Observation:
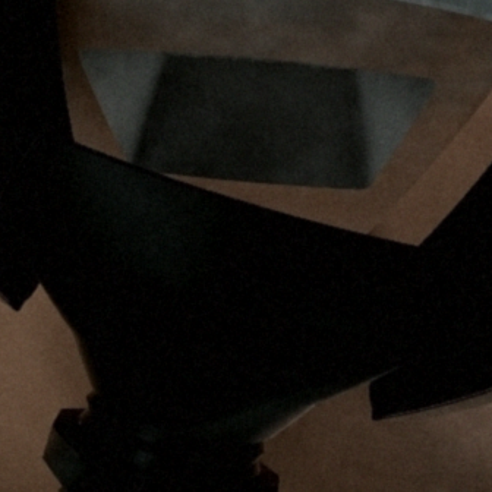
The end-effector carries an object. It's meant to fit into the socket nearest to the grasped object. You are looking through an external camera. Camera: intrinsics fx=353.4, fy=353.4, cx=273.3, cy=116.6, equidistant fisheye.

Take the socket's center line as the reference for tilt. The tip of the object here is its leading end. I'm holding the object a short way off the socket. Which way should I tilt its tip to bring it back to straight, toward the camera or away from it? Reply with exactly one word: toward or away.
toward
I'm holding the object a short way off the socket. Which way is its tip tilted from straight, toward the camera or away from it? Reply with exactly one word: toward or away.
away
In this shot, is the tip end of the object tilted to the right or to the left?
It's tilted to the right.
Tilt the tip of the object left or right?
Left
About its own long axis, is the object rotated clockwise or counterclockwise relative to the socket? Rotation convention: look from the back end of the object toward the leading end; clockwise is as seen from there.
clockwise
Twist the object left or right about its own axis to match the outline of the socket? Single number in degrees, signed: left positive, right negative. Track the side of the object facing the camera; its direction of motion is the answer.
6
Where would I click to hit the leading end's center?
(229, 246)
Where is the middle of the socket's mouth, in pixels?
(251, 135)
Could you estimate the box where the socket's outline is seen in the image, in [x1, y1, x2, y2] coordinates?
[74, 47, 440, 190]
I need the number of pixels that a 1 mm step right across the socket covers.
6.0
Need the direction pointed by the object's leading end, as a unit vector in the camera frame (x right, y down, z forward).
[0.22, -0.74, 0.63]
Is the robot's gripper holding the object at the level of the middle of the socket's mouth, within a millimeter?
no
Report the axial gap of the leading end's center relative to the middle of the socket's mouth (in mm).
19.0 mm
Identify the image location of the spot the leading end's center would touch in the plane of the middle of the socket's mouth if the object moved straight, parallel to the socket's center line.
(241, 135)
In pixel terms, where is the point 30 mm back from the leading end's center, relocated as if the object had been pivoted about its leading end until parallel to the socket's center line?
(213, 453)
